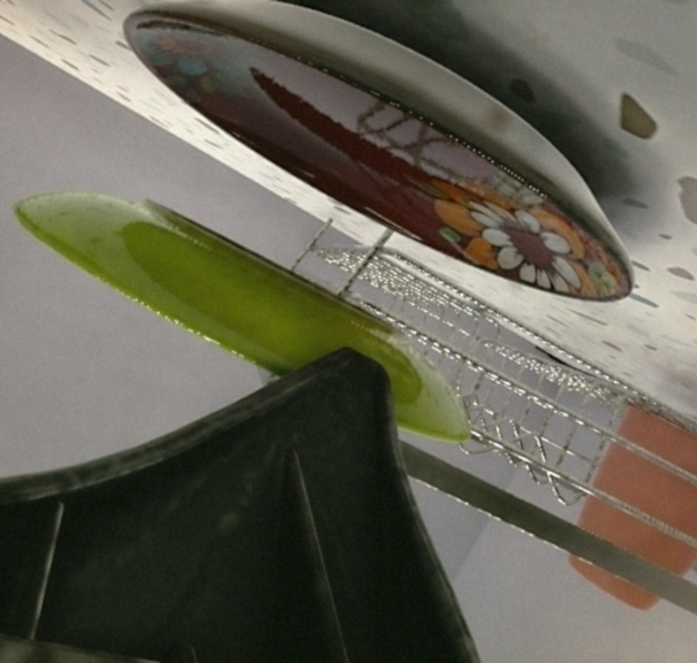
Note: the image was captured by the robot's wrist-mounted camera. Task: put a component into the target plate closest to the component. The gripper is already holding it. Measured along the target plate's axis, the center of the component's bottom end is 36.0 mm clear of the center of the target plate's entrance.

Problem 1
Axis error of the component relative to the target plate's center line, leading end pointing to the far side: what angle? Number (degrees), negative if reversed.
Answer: -1
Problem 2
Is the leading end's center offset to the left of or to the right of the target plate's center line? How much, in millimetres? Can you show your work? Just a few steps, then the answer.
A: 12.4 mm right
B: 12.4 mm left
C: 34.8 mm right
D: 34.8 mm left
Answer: Leading end at (278, 266), target plate at (369, 179)
Gap along the axis ≈ 36.0 mm
Pushed straight in, it lands at (332, 163)
Its miss has a component of 40.5 px left
Scale that way ≈ 3.26 px/mm
Offset = 40.5 / 3.26 = 12.4 mm
Answer: B
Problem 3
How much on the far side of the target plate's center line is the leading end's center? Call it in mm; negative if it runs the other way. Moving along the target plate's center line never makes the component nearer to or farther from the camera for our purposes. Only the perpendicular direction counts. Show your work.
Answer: Leading end at (278, 266), target plate at (369, 179)
Gap along the axis ≈ 36.0 mm
Pushed straight in, it lands at (332, 163)
Its miss has a component of 4.3 px to the far side
Scale that way ≈ 0.58 px/mm
Offset = 4.3 / 0.58 = 7.4 mm
Answer: +7.4
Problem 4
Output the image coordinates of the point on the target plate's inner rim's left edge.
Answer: (140, 54)
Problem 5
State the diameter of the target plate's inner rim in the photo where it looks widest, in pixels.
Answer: 545
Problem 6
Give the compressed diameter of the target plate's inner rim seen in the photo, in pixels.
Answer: 106
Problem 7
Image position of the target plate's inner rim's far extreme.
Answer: (349, 206)
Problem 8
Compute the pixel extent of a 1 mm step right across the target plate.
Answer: 3.3
